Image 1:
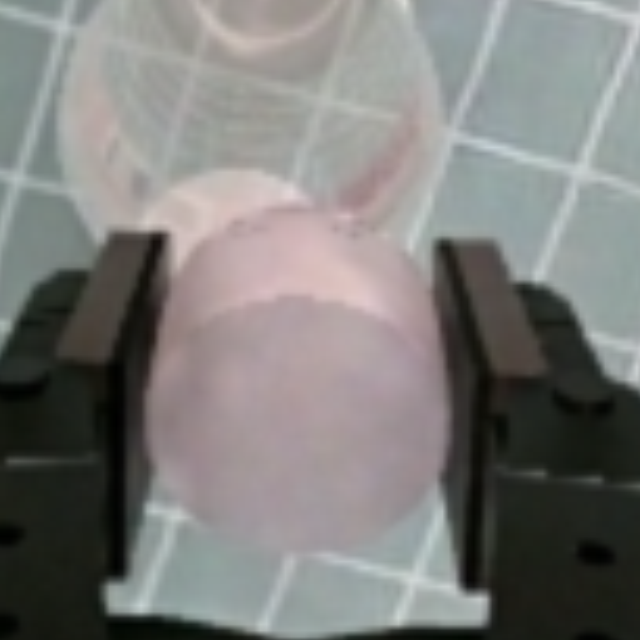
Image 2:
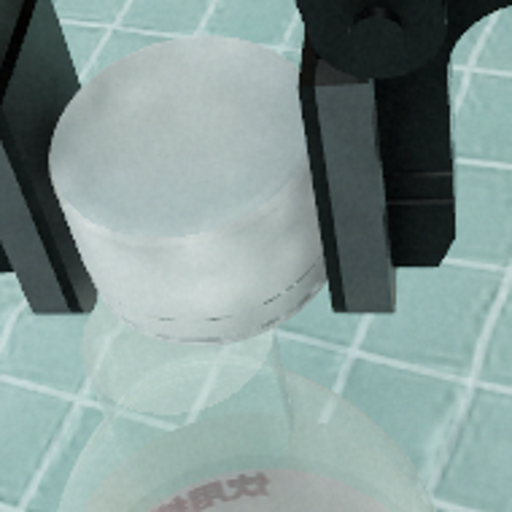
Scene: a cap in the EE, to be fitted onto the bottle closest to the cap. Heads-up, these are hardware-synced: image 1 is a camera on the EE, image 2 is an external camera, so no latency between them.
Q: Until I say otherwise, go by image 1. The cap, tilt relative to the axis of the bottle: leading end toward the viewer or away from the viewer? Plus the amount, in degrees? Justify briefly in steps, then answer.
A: Leading end at x=299, y=327
20 mm back along its center line: x=297, y=427
If it were straight, that would be at x=300, y=413
The difference has a component of 13.9 px away from the viewer
At about 9.06 px/mm, that's 13.9 / 9.06 = 1.5 mm
Its rear end leans asin(1.5 / 20) = 4° that way, so its leading end points toward the viewer
Final answer: Toward, 4°

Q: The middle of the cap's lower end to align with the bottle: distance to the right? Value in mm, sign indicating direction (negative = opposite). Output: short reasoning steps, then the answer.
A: Leading end at x=299, y=327, bottle at x=235, y=266
Gap along the axis ≈ 18.2 mm
Pushed straight on, it lands at x=299, y=265
Its miss has a component of 63.4 px to the right
Scale that way ≈ 7.95 px/mm
Offset = 63.4 / 7.95 = 8.0 mm
Final answer: -8.0

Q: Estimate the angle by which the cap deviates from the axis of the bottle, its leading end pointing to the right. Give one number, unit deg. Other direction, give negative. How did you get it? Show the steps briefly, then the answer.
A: Leading end at x=299, y=327
20 mm back along its center line: x=297, y=427
If it were straight, that would be at x=300, y=413
The difference has a component of 2.2 px to the left
At about 10.07 px/mm, that's 2.2 / 10.07 = 0.2 mm
Its rear end leans asin(0.2 / 20) = 1° that way, so its leading end points to the right
Final answer: 1

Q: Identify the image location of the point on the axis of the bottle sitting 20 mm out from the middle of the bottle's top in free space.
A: x=228, y=335

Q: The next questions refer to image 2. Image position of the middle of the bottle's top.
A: x=175, y=333

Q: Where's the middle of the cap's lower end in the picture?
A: x=213, y=241

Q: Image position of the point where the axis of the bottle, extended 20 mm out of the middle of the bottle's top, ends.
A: x=146, y=235

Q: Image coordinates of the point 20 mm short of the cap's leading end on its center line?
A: x=180, y=134

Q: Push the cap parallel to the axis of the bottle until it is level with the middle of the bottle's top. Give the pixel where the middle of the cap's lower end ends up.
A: x=235, y=332
